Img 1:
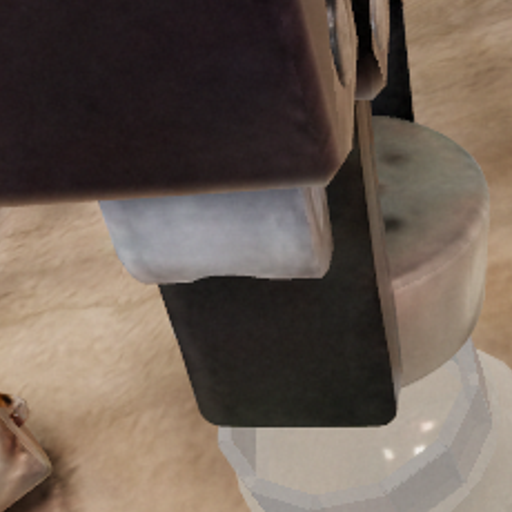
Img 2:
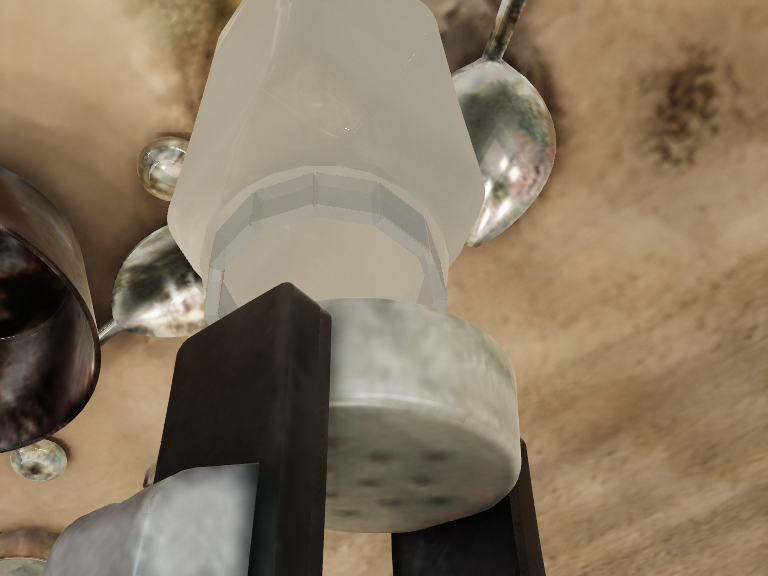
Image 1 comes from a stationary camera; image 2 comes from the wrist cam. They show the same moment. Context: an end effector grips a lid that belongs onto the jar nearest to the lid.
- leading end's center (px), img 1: x=323, y=296
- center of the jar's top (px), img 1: x=339, y=388
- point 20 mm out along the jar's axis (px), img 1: x=284, y=285
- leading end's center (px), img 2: x=371, y=377
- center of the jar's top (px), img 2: x=326, y=308
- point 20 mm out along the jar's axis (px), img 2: x=325, y=407
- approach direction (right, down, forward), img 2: [-0.05, -0.61, 0.79]
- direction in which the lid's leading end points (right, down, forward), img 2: [0.04, -0.79, 0.61]
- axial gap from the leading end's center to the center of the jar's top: 0.8 cm
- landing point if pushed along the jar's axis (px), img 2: x=369, y=341
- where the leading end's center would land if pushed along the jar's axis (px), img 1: x=342, y=333

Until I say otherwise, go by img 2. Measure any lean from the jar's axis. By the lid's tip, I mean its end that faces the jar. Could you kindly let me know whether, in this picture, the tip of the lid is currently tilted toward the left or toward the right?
The tip is tilted toward the right.

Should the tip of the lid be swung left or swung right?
It should be swung left.

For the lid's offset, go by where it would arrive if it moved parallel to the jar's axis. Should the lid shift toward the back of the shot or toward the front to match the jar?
Toward the front

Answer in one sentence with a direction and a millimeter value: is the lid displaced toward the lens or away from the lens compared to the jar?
It is displaced 7 mm away from the lens.

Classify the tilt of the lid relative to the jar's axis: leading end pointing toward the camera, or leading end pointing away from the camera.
toward

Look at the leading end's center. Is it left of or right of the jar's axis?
right

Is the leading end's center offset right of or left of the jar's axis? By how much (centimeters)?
right, 0.6 cm
